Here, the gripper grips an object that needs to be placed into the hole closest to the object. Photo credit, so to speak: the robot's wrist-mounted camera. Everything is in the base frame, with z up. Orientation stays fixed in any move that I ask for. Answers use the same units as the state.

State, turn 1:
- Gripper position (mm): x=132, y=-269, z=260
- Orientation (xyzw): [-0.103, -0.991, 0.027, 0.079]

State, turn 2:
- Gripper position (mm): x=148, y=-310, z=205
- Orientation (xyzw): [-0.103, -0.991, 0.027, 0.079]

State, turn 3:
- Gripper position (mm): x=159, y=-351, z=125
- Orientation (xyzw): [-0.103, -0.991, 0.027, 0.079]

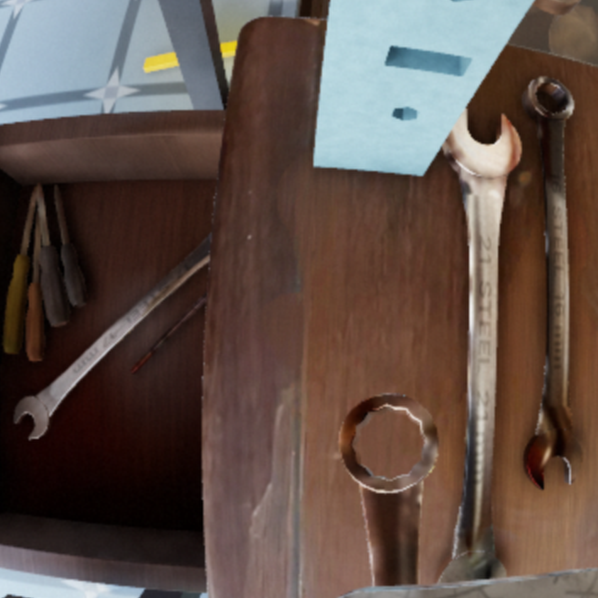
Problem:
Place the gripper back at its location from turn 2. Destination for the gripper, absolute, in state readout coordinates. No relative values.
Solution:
x=148, y=-310, z=205
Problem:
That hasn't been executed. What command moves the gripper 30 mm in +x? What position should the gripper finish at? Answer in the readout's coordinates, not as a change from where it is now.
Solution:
x=189, y=-351, z=125
